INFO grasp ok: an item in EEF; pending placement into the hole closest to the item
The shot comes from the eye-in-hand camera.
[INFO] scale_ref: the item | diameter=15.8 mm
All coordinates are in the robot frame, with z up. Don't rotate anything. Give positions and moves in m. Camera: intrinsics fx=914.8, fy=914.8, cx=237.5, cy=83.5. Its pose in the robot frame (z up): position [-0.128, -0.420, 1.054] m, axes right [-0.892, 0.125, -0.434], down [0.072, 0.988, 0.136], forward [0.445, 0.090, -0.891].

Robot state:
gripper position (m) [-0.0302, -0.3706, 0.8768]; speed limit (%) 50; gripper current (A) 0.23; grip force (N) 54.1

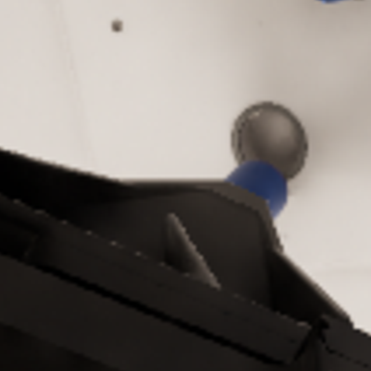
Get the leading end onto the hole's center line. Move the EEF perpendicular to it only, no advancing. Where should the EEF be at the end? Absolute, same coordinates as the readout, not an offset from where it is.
[-0.0318, -0.3810, 0.8768]

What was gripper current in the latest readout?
0.23 A
